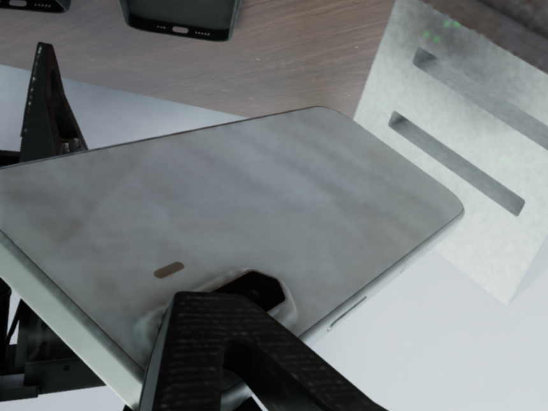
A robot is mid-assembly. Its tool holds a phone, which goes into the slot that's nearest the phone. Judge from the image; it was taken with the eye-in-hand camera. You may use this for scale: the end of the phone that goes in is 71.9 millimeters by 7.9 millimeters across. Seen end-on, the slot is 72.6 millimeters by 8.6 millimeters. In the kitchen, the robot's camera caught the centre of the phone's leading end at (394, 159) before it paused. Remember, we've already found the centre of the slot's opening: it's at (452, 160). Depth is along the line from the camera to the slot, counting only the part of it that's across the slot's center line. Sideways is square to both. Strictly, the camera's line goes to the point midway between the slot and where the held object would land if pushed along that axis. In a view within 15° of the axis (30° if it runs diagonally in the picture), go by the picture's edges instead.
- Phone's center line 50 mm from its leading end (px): (327, 188)
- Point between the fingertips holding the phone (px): (190, 334)
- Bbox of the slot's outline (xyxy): [387, 109, 526, 217]
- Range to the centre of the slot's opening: 27.9 cm
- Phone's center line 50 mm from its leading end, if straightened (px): (303, 194)
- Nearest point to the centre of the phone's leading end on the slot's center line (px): (405, 181)
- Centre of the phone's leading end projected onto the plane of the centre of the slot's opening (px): (442, 141)

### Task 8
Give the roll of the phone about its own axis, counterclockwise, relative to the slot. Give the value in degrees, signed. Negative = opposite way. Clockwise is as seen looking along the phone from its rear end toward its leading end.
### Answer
-4

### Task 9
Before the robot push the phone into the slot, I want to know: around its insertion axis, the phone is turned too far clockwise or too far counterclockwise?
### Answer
Too far clockwise

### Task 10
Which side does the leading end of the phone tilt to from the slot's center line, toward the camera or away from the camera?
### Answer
Away

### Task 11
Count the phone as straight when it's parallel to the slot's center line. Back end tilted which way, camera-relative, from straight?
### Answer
Toward the camera.

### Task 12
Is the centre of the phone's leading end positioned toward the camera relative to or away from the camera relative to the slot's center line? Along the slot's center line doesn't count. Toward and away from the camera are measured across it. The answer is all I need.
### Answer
Away
